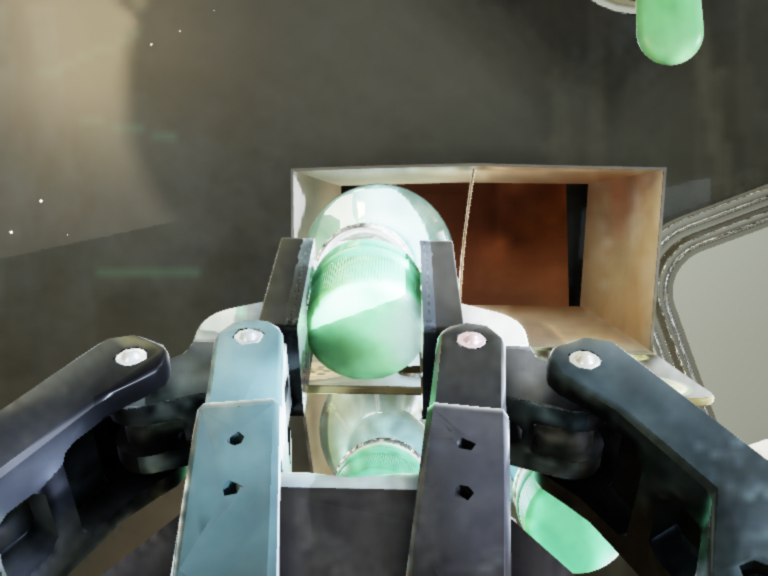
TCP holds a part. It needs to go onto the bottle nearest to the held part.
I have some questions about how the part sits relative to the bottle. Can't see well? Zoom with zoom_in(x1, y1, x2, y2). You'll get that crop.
zoom_in(250, 200, 460, 410)
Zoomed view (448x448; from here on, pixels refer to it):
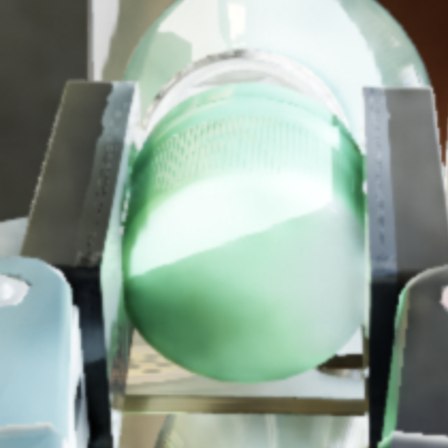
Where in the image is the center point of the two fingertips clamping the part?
[252, 159]
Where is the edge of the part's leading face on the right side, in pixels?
[368, 183]
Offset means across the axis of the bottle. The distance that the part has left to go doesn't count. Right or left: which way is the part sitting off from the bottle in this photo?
right
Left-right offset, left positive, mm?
-2.8 mm
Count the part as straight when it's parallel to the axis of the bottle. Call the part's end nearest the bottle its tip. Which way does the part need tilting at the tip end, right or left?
Right
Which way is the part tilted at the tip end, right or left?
Left
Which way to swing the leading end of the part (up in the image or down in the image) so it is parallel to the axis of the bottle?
Down
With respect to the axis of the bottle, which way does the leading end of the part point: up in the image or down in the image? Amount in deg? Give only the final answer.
Up, 24.9 deg
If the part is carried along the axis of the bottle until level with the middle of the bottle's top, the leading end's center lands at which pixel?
[256, 178]
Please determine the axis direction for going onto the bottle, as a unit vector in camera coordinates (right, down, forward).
[0.06, -0.11, 0.99]
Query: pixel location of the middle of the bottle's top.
[231, 172]
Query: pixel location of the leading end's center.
[251, 185]
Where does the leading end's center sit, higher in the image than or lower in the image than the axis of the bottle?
Lower
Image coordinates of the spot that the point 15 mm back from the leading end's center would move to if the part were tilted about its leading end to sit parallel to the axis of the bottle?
[238, 201]
